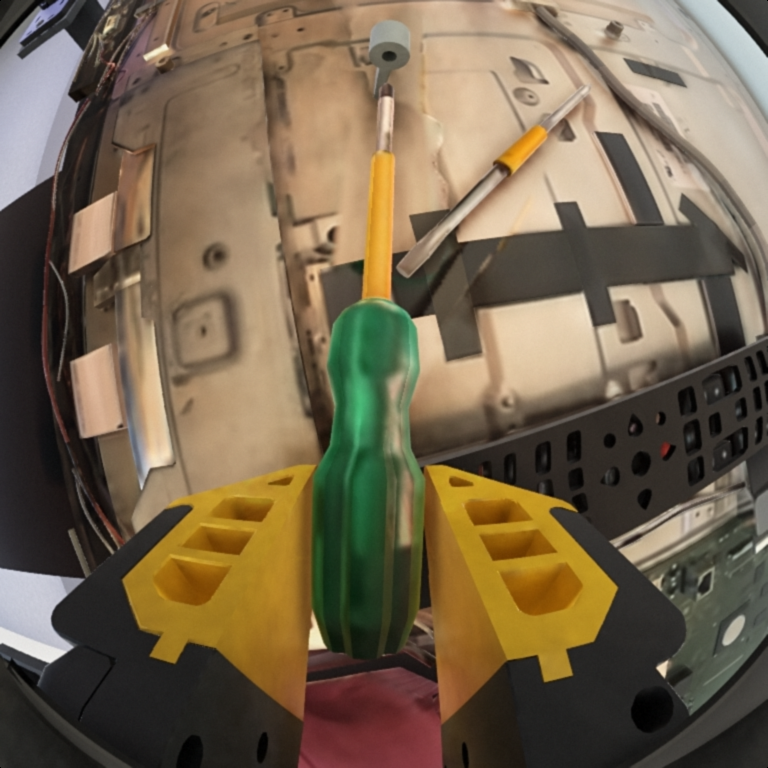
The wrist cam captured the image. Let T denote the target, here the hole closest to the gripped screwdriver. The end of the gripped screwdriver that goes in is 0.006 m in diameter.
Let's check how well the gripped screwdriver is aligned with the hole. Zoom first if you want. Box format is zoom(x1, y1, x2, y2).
zoom(300, 0, 450, 150)
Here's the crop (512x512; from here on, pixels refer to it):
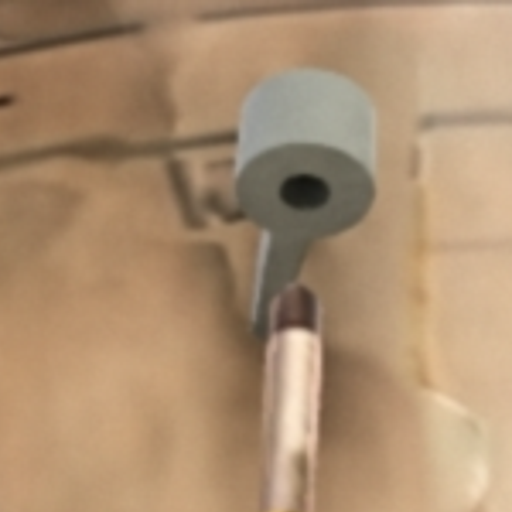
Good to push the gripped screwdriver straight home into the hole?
Not yet. Swing the gripped screwdriver's rear end 10.2 deg to the far side, pivoting on its leading end. Move the gripped screwdriver 2.5 mm to the far side. Then guide it straight in.
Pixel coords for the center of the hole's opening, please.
(304, 192)
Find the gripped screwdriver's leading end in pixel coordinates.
(297, 288)
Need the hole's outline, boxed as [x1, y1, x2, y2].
[278, 174, 330, 210]
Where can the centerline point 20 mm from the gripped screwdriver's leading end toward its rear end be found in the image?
(292, 376)
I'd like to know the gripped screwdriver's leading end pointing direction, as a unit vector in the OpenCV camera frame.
[0.03, -0.98, 0.22]
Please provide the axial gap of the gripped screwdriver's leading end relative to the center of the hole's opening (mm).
23.9
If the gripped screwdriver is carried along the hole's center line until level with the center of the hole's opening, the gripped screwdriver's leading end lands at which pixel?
(302, 178)
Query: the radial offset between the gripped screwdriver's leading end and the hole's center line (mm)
2.5
